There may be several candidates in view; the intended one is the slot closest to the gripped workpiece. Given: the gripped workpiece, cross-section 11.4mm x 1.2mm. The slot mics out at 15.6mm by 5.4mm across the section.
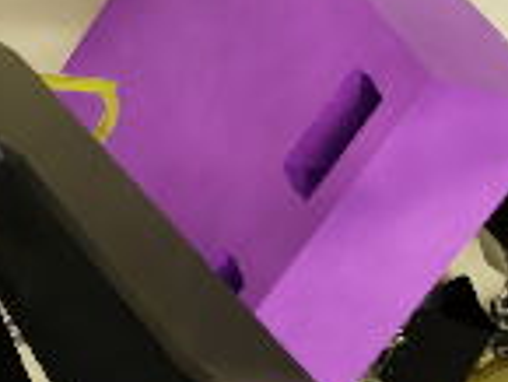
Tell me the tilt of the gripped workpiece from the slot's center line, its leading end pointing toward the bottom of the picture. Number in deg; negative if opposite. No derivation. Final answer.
-4

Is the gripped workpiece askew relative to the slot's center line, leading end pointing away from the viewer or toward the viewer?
Away

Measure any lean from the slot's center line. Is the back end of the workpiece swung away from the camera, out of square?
No

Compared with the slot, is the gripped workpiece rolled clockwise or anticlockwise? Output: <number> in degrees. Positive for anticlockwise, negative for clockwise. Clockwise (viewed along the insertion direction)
3

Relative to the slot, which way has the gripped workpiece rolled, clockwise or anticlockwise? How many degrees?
Anticlockwise, 3 degrees

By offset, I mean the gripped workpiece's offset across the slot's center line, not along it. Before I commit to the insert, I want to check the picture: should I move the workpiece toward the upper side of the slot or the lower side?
Move it toward the upper side in the picture.

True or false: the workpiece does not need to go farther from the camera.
True

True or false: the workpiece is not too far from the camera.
False
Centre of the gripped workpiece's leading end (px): (108, 131)
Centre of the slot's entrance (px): (330, 132)
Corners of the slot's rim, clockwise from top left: (357, 60), (385, 96), (303, 205), (279, 167)
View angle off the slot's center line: 41 degrees
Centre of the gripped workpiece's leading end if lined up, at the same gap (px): (128, 101)
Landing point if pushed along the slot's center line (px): (312, 157)
